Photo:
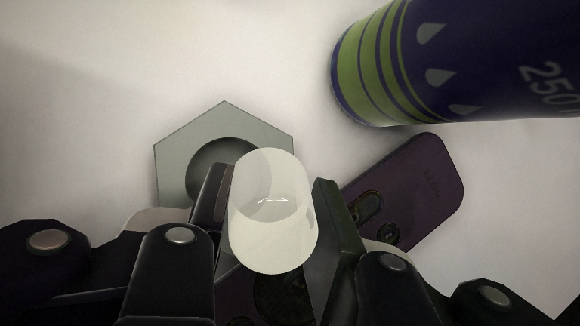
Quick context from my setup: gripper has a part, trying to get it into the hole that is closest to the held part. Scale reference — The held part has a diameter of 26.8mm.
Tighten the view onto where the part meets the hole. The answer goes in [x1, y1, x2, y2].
[160, 60, 380, 280]
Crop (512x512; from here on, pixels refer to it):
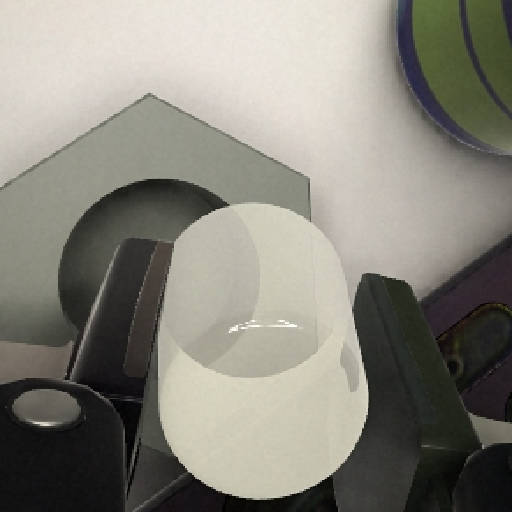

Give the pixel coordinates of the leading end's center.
[252, 293]

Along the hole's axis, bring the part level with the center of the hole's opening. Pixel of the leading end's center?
[232, 283]

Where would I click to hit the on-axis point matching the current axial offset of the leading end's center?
[176, 289]

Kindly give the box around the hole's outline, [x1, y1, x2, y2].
[58, 179, 259, 379]

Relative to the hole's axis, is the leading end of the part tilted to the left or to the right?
Right

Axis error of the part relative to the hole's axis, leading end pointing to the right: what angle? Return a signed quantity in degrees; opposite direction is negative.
12

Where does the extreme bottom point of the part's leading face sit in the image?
[251, 378]

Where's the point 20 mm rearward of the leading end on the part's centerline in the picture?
[258, 349]

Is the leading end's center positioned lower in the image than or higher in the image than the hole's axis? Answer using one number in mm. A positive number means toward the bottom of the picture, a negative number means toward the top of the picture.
0.9

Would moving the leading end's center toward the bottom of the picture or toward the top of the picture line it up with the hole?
Up

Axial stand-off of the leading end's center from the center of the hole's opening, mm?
Unclear from nearly end-on: probably 3 to 17 mm. A look from the side would help.

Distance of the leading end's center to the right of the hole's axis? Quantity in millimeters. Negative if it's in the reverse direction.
10.9

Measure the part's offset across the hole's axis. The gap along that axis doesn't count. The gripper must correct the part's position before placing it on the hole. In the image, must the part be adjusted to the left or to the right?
To the left

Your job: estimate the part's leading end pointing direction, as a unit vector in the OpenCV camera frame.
[-0.10, -0.28, 0.95]

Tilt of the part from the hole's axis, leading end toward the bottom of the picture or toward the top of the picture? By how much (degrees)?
12° up

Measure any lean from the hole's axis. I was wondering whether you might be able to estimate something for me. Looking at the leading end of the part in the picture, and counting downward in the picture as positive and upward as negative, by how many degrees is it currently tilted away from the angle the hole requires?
-12°

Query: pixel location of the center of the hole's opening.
[162, 279]

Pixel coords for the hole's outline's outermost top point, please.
[161, 178]

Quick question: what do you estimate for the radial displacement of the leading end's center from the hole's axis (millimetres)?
11.0
